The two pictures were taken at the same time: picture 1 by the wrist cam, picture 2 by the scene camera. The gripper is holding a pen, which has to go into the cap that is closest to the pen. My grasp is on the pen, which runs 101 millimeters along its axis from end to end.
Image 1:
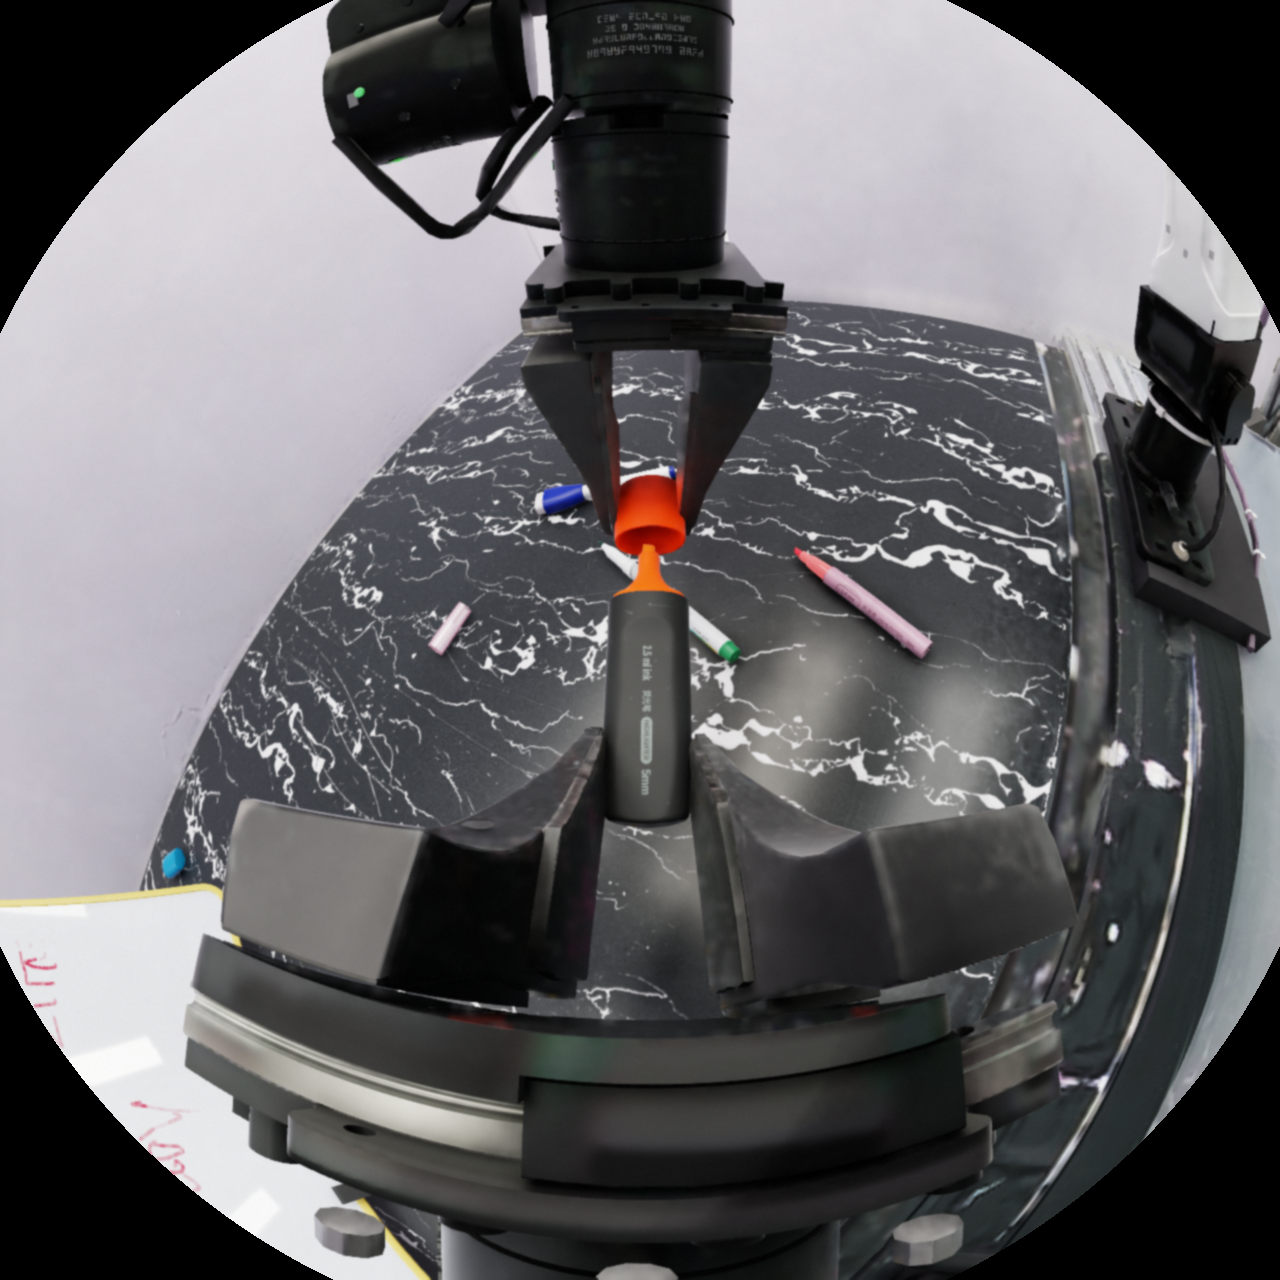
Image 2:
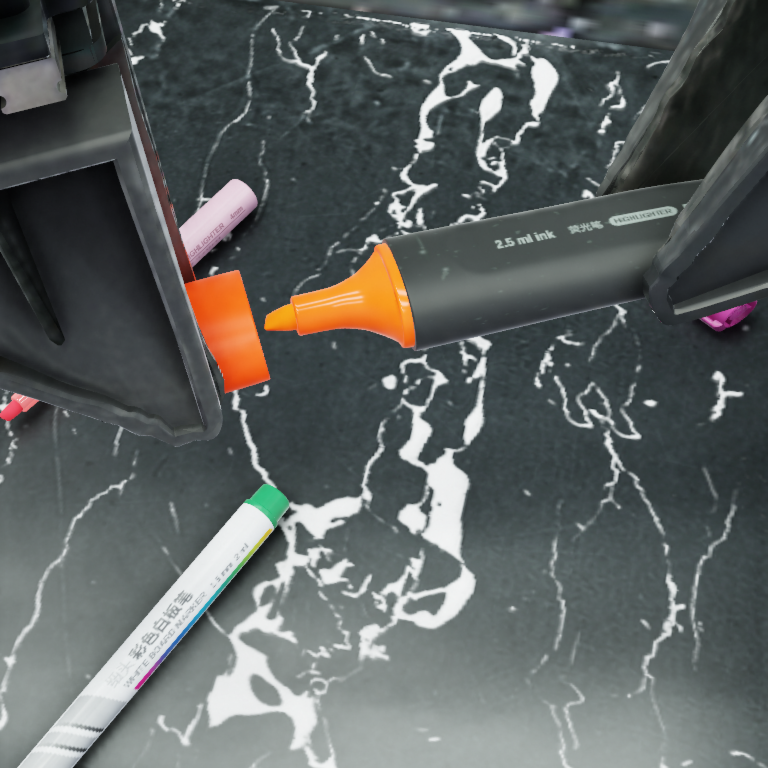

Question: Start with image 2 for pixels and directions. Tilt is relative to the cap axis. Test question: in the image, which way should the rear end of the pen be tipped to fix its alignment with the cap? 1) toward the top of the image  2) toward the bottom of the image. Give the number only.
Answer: 1
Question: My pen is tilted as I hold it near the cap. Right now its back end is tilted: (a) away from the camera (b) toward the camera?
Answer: a
